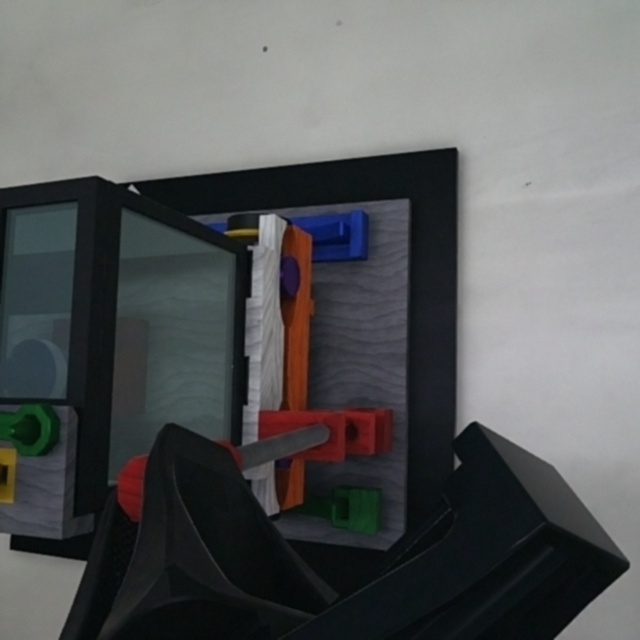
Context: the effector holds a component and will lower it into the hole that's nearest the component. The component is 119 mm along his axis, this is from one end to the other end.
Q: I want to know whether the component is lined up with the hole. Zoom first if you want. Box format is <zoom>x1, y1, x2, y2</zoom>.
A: <zoom>290, 390, 390, 490</zoom>
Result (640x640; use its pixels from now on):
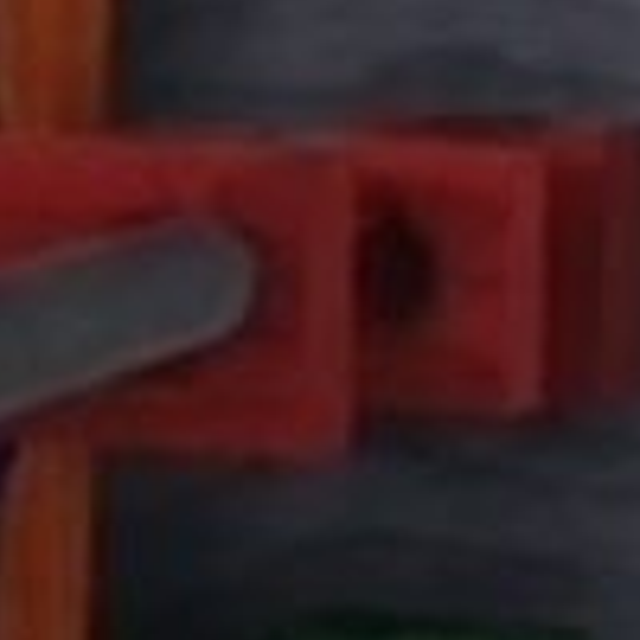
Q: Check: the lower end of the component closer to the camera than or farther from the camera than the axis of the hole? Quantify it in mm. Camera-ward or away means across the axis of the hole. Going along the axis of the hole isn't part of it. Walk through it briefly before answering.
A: Leading end at (230, 264), hole at (150, 295)
Gap along the axis ≈ 2.1 mm
Pushed straight in, it lands at (241, 263)
Its miss has a component of 94.5 px closer to the camera
Scale that way ≈ 14.18 px/mm
Offset = 94.5 / 14.18 = 6.7 mm
Final answer: 6.7 mm closer
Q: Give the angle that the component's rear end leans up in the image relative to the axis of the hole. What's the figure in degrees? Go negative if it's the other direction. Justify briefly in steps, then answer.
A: Leading end at (230, 264)
20 mm back along its center line: (103, 306)
If it were straight, that would be at (112, 278)
The difference has a component of 25.9 px down in the image
At about 16.75 px/mm, that's 25.9 / 16.75 = 1.5 mm
Its rear end leans asin(1.5 / 20) = 4° that way, so its leading end points up in the image
Final answer: -4
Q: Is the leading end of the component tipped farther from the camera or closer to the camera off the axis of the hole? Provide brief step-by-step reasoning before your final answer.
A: If it were straight, the component would be seen about 21° from end-on
It's seen about 24° from end-on
Its rear end leans 24 - 21 = 3° farther from the camera, so its leading end points closer to the camera
Final answer: Closer
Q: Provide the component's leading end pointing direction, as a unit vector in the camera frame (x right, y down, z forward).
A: [0.39, 0.03, 0.92]
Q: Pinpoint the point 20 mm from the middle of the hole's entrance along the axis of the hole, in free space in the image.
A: (28, 311)
